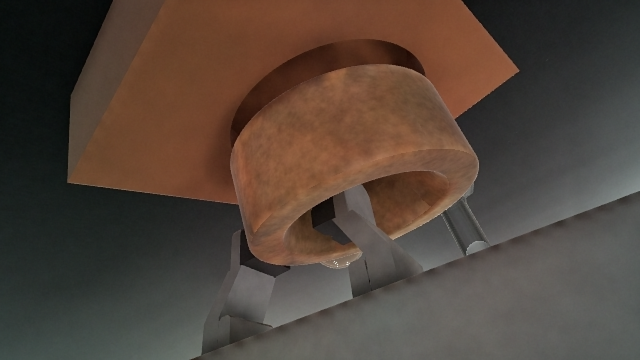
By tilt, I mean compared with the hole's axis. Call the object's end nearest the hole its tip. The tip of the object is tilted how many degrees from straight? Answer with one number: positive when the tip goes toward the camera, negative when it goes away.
+2°

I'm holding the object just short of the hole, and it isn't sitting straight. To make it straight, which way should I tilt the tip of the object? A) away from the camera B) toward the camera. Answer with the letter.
A

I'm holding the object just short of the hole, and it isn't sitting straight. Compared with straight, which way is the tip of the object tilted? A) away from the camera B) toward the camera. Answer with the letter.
B

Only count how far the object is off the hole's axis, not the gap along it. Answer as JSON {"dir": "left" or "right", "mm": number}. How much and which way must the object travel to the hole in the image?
{"dir": "right", "mm": 1.3}

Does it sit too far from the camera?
No.

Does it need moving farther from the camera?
Yes.
